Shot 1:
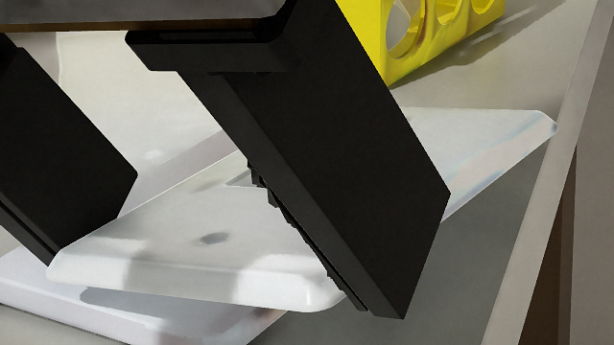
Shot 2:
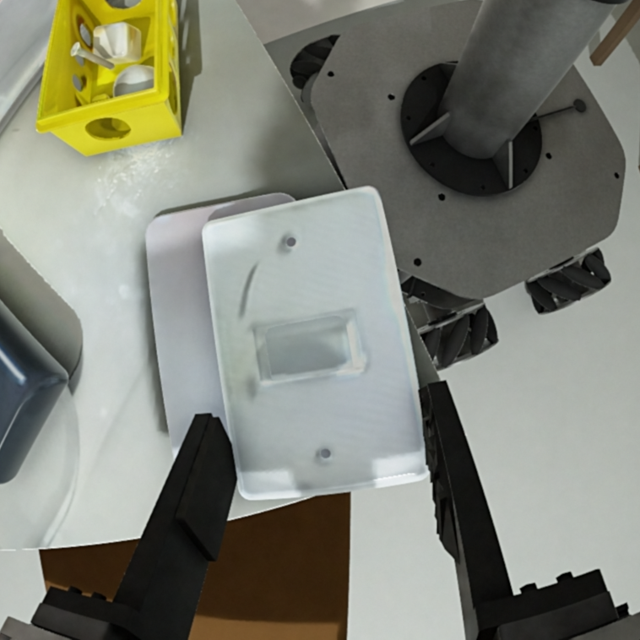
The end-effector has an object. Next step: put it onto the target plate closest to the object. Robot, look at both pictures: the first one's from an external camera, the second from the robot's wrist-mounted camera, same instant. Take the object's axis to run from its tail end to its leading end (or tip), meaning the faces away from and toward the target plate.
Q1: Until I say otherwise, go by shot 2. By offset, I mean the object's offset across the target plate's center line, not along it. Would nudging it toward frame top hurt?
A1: No
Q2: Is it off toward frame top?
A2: No
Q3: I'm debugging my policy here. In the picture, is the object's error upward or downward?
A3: Downward
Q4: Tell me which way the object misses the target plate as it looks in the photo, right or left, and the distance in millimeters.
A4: Right, 30.5 millimeters
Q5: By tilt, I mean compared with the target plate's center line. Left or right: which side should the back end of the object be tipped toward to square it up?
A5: Right
